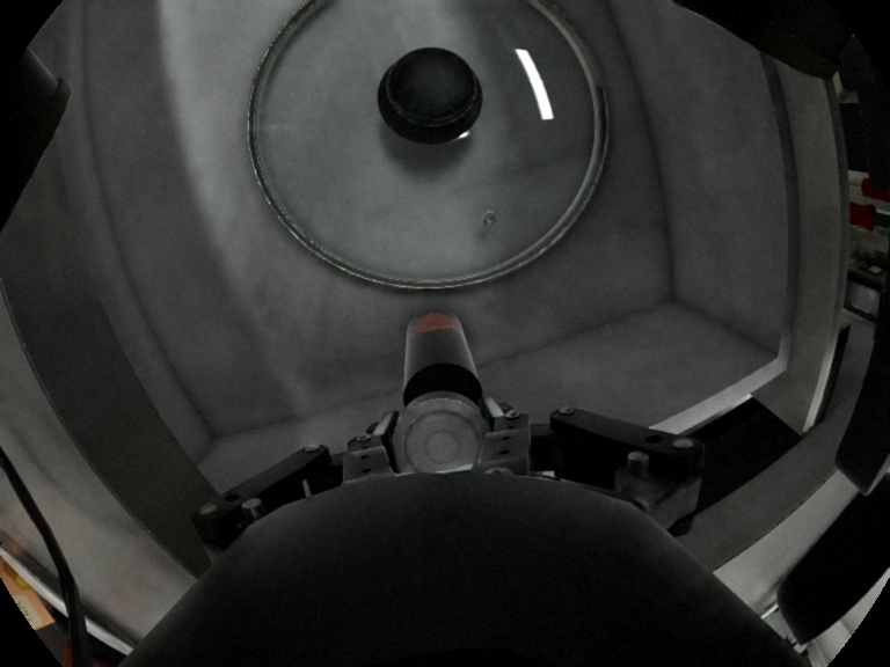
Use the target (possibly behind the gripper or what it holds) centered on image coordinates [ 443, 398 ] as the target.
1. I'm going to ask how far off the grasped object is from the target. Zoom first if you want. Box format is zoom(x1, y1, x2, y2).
zoom(320, 350, 520, 550)
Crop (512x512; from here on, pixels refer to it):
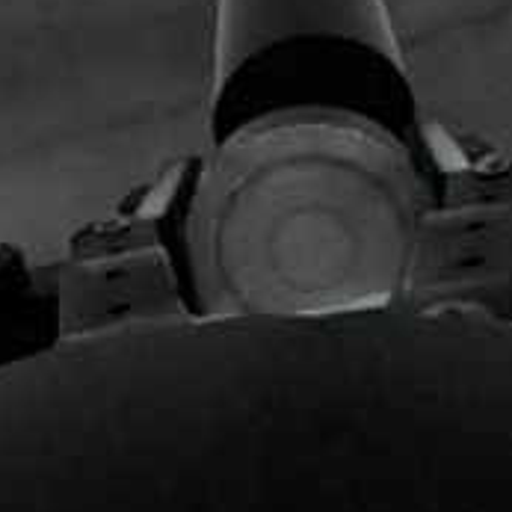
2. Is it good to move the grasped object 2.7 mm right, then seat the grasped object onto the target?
No. Swing the grasped object's rear end 18.6 deg farther from the camera, pivoting on its leading end. Then make that move, and push it straight on.
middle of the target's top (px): (314, 124)
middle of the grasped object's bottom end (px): (311, 220)
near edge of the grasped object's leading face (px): (298, 106)
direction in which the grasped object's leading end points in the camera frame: [-0.02, -0.07, 1.00]
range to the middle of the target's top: 17.6 cm
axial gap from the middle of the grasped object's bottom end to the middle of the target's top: 29.4 mm
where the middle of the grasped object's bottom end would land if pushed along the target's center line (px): (301, 127)
